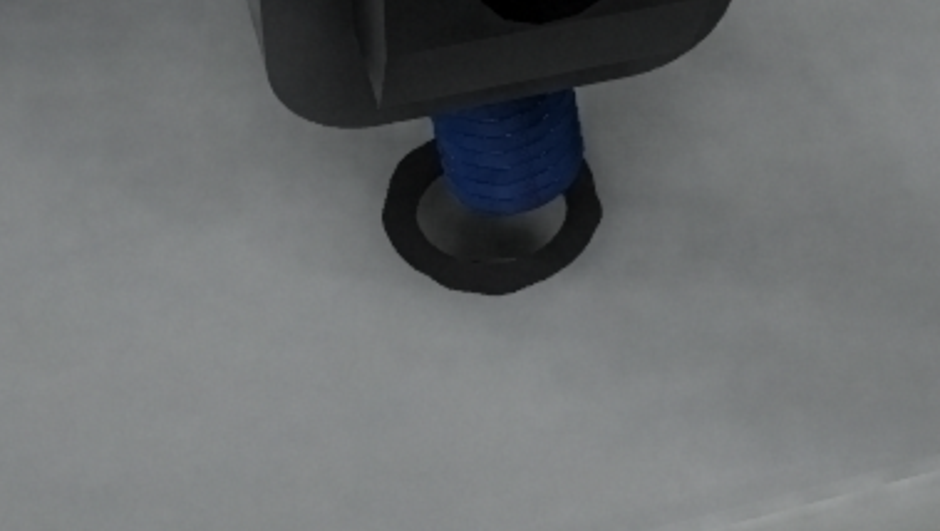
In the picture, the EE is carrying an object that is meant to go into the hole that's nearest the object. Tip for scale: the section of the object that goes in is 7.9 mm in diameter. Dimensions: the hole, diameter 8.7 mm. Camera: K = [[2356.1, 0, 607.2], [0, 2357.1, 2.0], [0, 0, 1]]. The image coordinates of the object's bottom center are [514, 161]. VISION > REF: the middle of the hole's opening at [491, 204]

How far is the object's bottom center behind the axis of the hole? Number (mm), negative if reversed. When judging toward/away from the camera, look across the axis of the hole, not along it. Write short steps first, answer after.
Bottom at [514, 161], hole at [491, 204]
Gap along the axis ≈ 5.8 mm
Pushed straight in, it lands at [517, 229]
Its miss has a component of 25.9 px toward the viewer
Scale that way ≈ 13.16 px/mm
Offset = 25.9 / 13.16 = 2.0 mm
=> -2.0
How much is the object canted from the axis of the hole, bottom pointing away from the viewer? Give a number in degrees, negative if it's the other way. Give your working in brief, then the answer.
If it were straight, the object would be seen about 42° from end-on
It's seen about 42° from end-on
Its top leans 42 - 42 = 0°
=> 0
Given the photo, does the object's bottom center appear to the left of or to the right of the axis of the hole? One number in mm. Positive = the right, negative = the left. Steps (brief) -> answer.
Bottom at [514, 161], hole at [491, 204]
Gap along the axis ≈ 5.8 mm
Pushed straight in, it lands at [517, 229]
Its miss has a component of 24.9 px to the right
Scale that way ≈ 17.35 px/mm
Offset = 24.9 / 17.35 = 1.4 mm
=> +1.4
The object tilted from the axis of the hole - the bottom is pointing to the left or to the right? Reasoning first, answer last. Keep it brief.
Bottom at [514, 161]
10 mm back along its center line: [489, 37]
If it were straight, that would be at [510, 34]
The difference has a component of 20.9 px to the left
At about 18.98 px/mm, that's 20.9 / 18.98 = 1.1 mm
Its top leans asin(1.1 / 10) = 6° that way, so its bottom points to the right
=> Right
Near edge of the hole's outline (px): [493, 263]
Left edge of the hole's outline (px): [414, 208]
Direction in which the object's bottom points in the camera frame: [0.11, 0.70, 0.70]
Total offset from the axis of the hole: 2.4 mm
